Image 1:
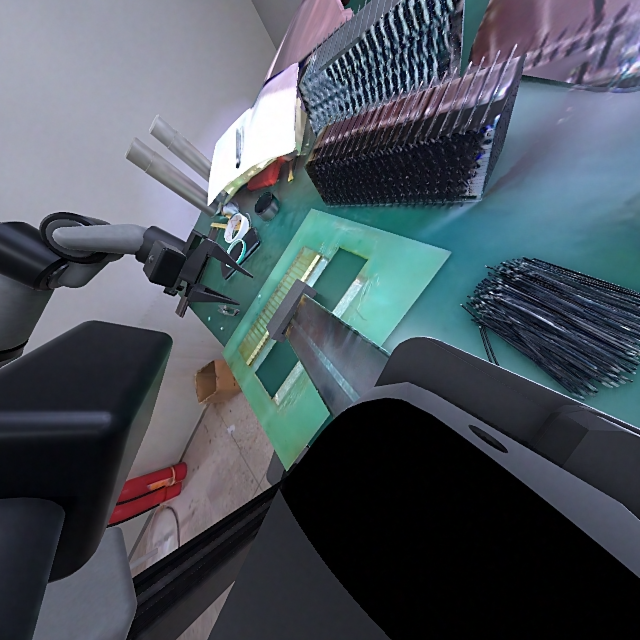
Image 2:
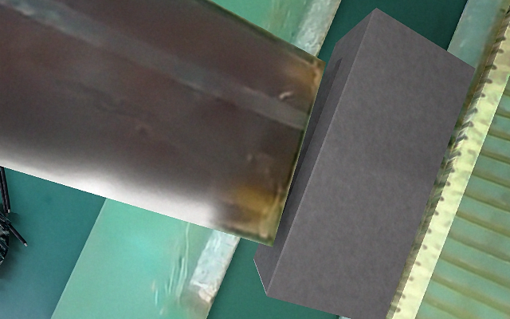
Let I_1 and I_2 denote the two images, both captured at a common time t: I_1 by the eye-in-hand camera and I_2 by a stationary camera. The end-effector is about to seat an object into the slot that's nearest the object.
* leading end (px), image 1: (294, 314)
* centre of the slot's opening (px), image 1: (294, 315)
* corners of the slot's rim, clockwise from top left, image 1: (306, 295), (308, 296), (283, 335), (281, 334)
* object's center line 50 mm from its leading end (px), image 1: (305, 327)
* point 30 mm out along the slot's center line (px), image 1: (301, 322)
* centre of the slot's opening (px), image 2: (306, 147)
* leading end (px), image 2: (300, 147)
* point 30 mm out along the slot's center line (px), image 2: (229, 114)
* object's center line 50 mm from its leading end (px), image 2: (160, 88)
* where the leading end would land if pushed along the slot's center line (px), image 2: (306, 150)
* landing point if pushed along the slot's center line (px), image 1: (294, 314)
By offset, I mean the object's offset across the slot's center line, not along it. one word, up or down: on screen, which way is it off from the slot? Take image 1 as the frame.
up
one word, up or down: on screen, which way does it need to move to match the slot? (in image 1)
down
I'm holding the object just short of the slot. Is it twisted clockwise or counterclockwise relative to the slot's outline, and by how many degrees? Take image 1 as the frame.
Counterclockwise, 10 degrees.
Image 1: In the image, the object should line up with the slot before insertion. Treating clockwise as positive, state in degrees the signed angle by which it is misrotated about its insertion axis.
-10°
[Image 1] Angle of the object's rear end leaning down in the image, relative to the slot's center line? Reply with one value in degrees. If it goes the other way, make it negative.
-1
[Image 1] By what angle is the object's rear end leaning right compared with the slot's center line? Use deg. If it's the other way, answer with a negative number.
-1
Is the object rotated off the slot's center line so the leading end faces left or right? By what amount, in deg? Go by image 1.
right, 1°
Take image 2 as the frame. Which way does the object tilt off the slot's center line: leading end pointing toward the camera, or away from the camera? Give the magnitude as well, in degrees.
away, 2°
